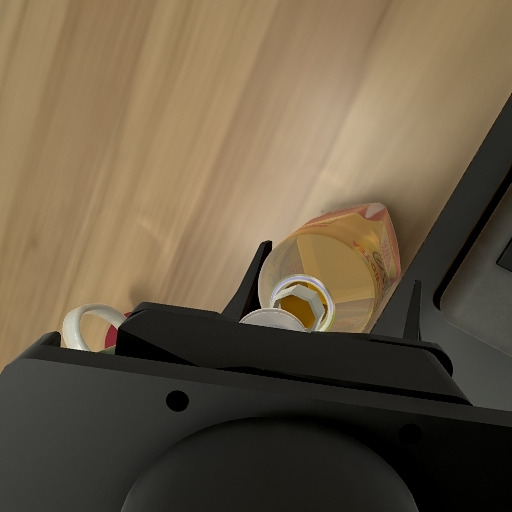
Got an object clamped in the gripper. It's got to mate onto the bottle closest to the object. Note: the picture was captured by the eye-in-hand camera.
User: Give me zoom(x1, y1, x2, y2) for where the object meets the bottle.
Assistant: zoom(180, 250, 330, 400)
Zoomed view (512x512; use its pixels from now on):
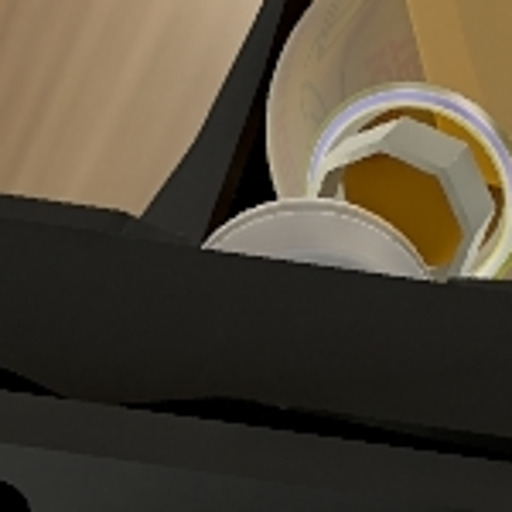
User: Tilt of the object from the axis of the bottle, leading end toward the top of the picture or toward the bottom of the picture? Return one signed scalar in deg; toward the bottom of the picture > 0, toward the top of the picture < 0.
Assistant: 0
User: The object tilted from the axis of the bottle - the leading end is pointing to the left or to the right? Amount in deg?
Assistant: Left, 18 deg
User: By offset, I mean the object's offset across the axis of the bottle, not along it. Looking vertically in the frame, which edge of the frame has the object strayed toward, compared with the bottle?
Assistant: The bottom edge
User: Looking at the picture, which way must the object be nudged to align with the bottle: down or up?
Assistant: Up
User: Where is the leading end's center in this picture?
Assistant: (307, 323)
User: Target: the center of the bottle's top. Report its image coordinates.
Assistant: (383, 229)
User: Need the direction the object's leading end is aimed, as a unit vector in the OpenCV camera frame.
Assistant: [0.03, -0.21, 0.98]
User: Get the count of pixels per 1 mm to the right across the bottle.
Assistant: 7.5
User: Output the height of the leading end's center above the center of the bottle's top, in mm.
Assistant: 32.2 mm
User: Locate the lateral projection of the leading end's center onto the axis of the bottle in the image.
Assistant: (305, 317)
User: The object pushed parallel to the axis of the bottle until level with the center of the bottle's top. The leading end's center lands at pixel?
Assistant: (385, 235)
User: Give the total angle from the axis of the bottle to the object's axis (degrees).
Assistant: 18 deg
